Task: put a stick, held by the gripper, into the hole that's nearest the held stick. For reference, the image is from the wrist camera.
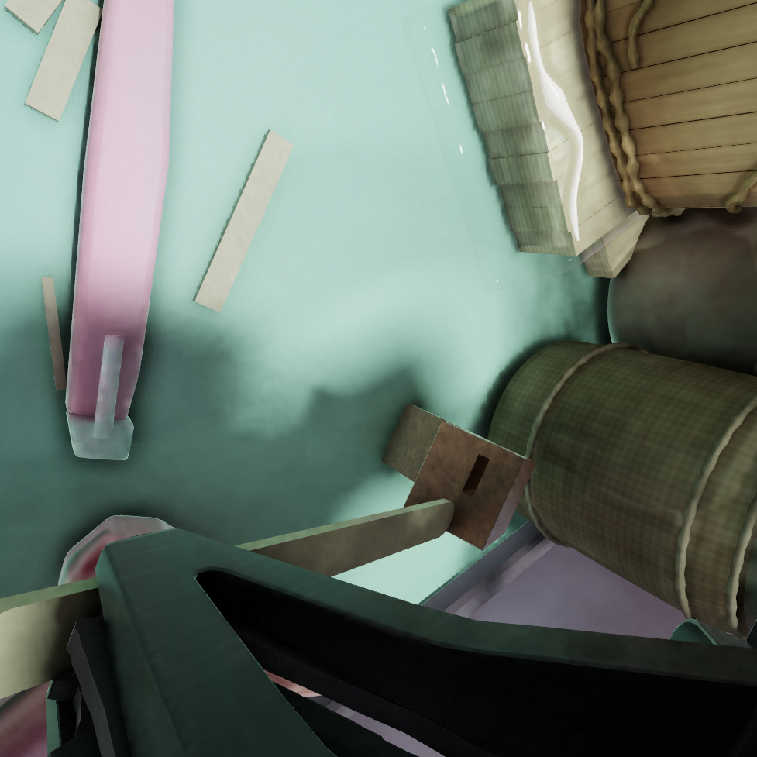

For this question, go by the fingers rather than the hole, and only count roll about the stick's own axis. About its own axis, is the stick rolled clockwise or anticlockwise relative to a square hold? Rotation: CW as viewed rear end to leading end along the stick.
Anticlockwise
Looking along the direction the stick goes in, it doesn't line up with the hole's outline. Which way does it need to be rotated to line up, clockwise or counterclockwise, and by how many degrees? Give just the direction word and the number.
clockwise 5.1
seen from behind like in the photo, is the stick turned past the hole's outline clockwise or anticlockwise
anticlockwise
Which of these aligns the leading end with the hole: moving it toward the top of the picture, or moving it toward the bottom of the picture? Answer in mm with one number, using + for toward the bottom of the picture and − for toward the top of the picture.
-10.4
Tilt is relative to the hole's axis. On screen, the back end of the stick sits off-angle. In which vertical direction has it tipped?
Down
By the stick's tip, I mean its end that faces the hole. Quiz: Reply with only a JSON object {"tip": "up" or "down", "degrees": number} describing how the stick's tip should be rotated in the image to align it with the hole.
{"tip": "down", "degrees": 3.2}
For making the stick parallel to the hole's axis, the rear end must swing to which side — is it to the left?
No
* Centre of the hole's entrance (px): [475, 475]
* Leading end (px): [449, 515]
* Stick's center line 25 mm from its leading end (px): [405, 528]
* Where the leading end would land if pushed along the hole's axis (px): [449, 515]
